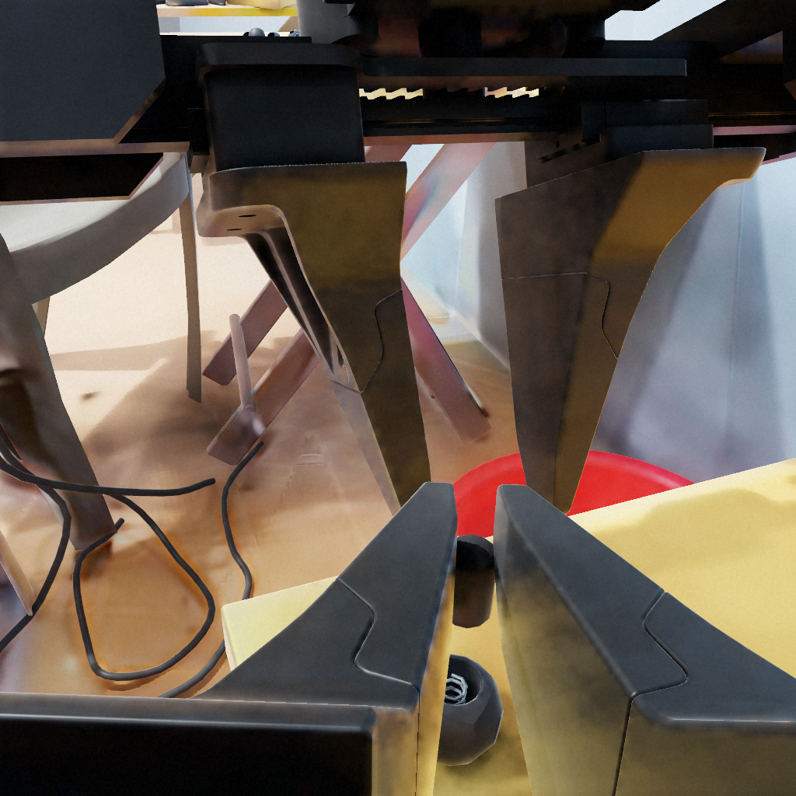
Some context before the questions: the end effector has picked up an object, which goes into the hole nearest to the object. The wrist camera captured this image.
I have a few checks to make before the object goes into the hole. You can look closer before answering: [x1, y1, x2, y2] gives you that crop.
[300, 480, 580, 760]
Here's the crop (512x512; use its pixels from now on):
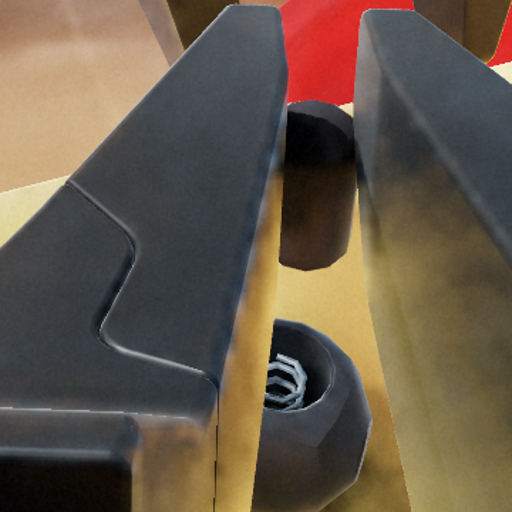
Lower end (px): (304, 236)
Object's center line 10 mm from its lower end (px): (312, 154)
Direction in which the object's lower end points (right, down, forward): [-0.01, 0.82, 0.57]
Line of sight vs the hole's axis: 39°
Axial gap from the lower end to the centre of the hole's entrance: 0.0196 m

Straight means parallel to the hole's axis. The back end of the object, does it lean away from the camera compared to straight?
No

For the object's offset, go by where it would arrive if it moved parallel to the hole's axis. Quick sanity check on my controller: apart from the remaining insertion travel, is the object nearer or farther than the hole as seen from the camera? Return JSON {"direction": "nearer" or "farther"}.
{"direction": "nearer"}

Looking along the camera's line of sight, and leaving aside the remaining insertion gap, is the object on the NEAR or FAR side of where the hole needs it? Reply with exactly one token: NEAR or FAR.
NEAR
